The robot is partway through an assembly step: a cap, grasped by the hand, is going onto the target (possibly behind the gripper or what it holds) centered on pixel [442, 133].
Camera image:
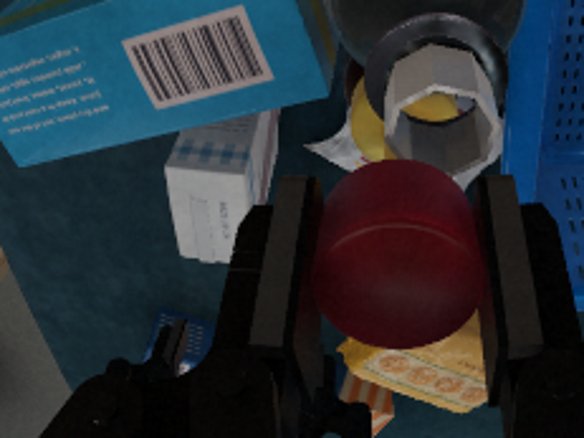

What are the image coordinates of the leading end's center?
(397, 226)

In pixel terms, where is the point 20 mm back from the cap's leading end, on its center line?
(398, 288)

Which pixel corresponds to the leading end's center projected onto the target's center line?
(447, 187)

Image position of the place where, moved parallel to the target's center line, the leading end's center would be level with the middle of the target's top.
(396, 170)

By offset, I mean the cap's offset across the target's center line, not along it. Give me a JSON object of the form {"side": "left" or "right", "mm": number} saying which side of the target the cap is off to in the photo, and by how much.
{"side": "left", "mm": 10}

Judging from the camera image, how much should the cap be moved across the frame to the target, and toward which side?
10 mm toward the right

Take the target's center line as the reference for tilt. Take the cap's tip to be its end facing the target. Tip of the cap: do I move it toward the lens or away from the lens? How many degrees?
Toward the lens, 11°

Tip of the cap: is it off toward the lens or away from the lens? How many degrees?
Away from the lens, 11°

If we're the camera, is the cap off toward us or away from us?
away from us

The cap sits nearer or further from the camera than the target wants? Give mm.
Further, 9 mm.
